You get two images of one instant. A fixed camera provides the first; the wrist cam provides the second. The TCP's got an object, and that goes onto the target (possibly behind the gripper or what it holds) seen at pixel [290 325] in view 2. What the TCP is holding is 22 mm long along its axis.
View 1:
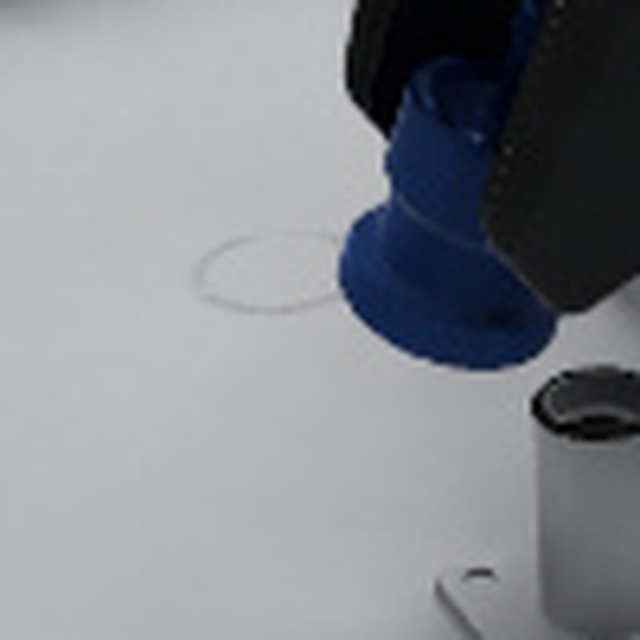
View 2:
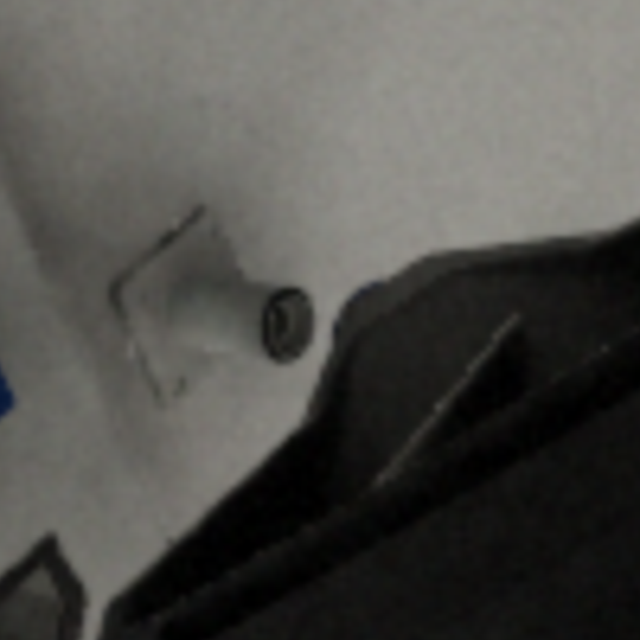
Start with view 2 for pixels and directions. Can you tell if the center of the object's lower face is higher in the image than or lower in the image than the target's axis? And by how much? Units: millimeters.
0.2 mm lower
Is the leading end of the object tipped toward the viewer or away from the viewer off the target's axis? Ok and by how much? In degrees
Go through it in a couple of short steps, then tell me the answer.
If it were straight, the object would be seen about 50° from end-on
It's seen about 30° from end-on
Its rear end leans 50 - 30 = 20° toward the viewer, so its leading end points away from the viewer
Answer: 20 degrees away
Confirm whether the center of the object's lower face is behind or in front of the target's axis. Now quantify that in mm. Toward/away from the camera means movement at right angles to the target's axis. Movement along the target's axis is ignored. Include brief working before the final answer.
View 2: leading end at [385, 342], target at [290, 325]
View 1: leading end at [443, 304], target at [598, 398]
Let g be the gap along the axis, d the offset away from view 2's camera, and s the offset downward in view 2
s ≈ 0.2 mm
In view 2 it looks 10.7 mm out along the axis: 0.74 g + 0.68 d = 10.7
In view 1 it looks -9.4 mm across the axis (right is positive): -0.96 d + 0.28 s = -9.4
Solving: g = 5.4 mm, d = 9.8 mm
Answer: 9.8 mm behind
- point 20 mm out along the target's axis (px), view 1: [589, 106]
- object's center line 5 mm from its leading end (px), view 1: [467, 240]
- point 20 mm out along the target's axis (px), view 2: [433, 348]
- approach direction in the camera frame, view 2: [-0.72, -0.09, 0.69]
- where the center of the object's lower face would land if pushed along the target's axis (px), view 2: [349, 336]
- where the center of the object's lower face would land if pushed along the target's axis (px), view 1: [448, 378]
